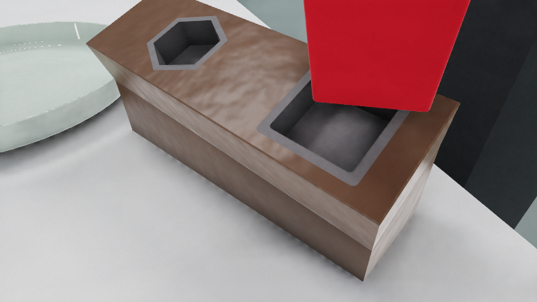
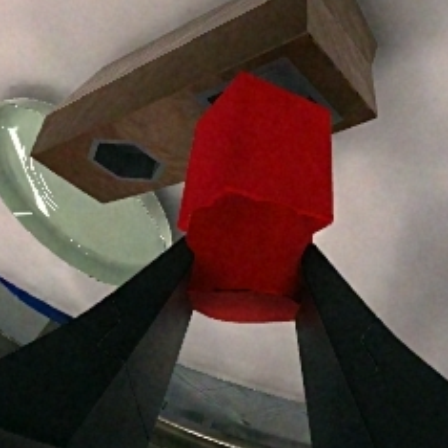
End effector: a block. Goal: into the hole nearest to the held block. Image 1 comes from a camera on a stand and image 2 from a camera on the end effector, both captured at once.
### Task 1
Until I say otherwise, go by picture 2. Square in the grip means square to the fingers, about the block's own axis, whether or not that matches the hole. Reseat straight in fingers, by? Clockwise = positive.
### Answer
-29°
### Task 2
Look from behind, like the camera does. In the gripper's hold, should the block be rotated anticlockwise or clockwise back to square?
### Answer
It should be rotated anticlockwise by 29 degrees.
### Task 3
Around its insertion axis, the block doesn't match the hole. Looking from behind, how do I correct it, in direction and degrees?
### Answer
Clockwise by 24°
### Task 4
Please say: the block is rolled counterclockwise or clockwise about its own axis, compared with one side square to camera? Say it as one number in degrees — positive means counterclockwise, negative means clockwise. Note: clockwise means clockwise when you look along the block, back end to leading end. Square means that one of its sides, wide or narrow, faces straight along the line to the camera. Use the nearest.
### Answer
-28
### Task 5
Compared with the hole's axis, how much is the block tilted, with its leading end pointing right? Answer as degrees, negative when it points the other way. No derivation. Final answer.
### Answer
0
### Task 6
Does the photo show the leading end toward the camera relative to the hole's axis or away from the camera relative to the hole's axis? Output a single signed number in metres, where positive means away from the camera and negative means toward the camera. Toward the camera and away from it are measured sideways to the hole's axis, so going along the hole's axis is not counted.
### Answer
-0.0128
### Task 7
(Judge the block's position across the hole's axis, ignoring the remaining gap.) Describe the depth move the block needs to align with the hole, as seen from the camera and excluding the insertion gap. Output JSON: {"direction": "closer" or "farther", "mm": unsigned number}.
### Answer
{"direction": "farther", "mm": 12.8}
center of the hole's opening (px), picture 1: [335, 114]
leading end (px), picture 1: [374, 66]
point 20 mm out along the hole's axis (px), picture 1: [334, 69]
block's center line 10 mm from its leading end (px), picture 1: [377, 38]
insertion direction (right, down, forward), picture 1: [0.18, 0.52, 0.83]
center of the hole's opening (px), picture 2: [269, 109]
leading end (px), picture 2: [261, 118]
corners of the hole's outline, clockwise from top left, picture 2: [205, 98], [282, 65], [331, 118], [258, 144]
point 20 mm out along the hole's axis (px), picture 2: [265, 158]
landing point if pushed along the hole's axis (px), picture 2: [264, 84]
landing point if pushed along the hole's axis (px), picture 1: [370, 97]
